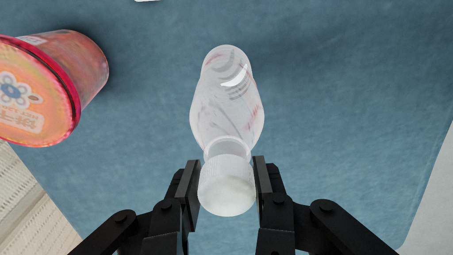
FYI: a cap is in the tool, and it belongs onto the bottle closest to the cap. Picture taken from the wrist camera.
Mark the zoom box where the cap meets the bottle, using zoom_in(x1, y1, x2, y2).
zoom_in(180, 110, 280, 210)
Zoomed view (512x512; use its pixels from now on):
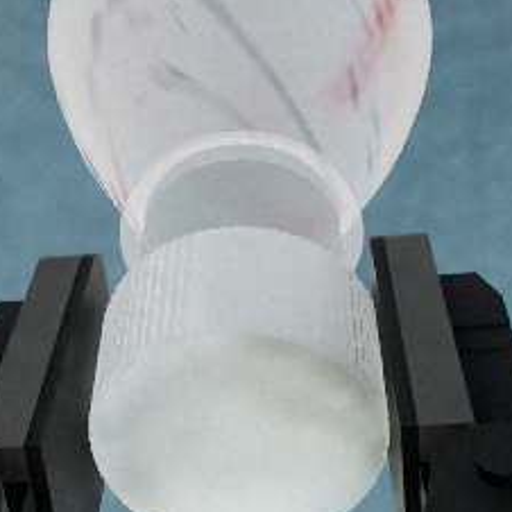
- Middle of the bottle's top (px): (241, 240)
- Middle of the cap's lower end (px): (241, 337)
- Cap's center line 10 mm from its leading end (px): (240, 396)
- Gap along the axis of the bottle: 18 mm
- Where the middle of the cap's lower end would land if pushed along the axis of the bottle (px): (240, 242)
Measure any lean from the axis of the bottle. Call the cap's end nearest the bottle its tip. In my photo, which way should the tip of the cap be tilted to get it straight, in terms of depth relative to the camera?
Toward the camera
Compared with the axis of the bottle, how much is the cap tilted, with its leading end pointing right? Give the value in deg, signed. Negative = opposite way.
1
